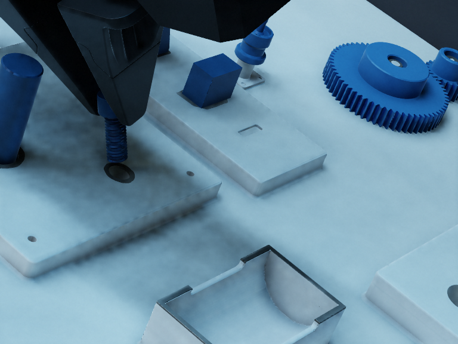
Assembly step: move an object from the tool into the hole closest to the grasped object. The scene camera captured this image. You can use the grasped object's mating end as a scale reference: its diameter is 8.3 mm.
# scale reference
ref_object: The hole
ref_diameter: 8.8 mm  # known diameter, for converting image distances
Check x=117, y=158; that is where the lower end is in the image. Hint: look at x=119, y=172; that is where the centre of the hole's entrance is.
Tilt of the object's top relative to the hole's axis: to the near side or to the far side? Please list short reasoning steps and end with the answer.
Lower end at x=117, y=158
10 mm back along its center line: x=116, y=135
If it were straight, that would be at x=124, y=138
The difference has a component of 1.1 px to the far side
At about 1.38 px/mm, that's 1.1 / 1.38 = 0.8 mm
Its top leans asin(0.8 / 10) = 5° that way, so its lower end points to the near side
Final answer: far side
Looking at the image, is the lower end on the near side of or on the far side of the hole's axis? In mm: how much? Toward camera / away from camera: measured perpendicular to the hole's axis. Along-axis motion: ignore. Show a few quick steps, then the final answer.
Lower end at x=117, y=158, hole at x=119, y=172
Gap along the axis ≈ 3.3 mm
Pushed straight in, it lands at x=114, y=164
Its miss has a component of 5.8 px to the far side
Scale that way ≈ 1.41 px/mm
Offset = 5.8 / 1.41 = 4.1 mm
Final answer: far side, 4.1 mm
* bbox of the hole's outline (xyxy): [108, 165, 130, 179]
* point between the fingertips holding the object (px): x=114, y=115
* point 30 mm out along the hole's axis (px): x=141, y=111
